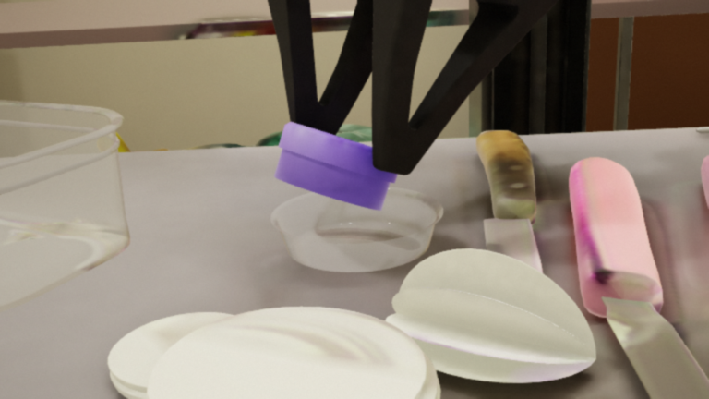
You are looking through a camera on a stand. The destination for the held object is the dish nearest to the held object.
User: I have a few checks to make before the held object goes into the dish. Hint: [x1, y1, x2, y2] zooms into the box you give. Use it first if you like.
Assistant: [130, 39, 490, 399]
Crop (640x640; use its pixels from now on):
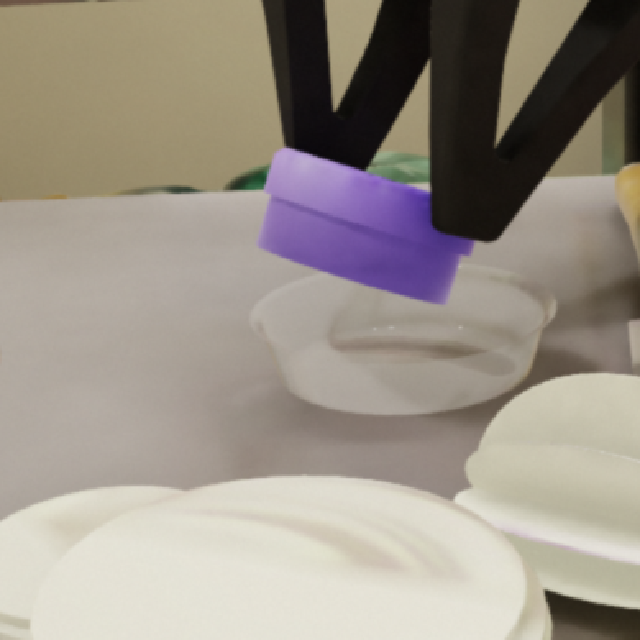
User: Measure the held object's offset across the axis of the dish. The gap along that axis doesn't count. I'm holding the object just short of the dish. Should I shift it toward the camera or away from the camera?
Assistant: I should shift it away from the camera.
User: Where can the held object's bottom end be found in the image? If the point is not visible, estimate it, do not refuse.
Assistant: (351, 274)
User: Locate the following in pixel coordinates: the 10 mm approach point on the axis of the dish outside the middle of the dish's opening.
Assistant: (400, 260)
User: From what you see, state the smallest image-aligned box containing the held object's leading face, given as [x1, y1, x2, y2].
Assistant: [255, 243, 446, 304]
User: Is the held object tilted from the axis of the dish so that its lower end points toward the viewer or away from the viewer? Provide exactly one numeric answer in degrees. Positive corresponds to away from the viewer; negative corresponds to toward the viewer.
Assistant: -15
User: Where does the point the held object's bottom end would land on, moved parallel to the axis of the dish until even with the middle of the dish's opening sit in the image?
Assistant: (354, 330)
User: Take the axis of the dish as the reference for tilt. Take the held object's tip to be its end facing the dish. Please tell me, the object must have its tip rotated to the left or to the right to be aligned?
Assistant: To the right.
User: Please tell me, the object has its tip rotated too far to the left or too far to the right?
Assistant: Too far to the left.
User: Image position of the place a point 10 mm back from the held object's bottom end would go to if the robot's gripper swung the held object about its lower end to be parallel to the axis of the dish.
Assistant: (348, 222)
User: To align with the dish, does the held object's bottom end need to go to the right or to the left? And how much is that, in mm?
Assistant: right, 9.5 mm
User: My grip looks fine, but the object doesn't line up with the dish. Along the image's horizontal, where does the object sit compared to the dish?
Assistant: To the left of it.
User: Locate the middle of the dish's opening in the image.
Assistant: (403, 308)
